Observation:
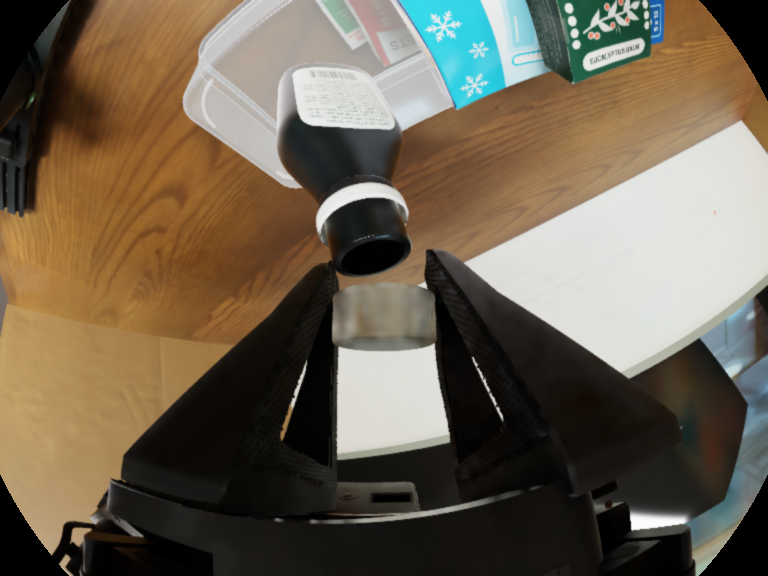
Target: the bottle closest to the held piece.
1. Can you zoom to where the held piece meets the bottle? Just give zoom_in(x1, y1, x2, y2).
zoom_in(280, 190, 480, 390)
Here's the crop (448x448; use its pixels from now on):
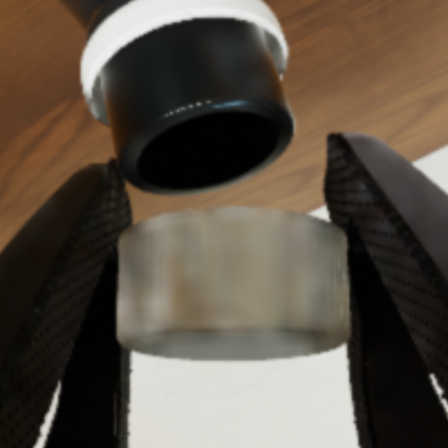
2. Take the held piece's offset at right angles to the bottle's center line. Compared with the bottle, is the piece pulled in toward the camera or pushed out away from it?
Pushed out
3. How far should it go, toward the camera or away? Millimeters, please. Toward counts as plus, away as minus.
+4.7 mm
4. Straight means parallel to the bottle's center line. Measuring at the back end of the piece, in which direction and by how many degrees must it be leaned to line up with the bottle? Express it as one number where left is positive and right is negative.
-14°
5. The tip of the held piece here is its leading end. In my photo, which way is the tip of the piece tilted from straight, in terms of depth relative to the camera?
Toward the camera
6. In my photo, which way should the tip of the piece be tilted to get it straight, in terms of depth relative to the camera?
Away from the camera
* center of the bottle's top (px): (208, 153)
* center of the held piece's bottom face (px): (232, 245)
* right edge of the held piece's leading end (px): (346, 241)
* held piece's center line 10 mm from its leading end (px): (233, 319)
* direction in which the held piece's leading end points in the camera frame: [-0.01, -0.94, 0.34]
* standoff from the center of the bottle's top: 11.9 mm
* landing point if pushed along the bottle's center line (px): (211, 169)
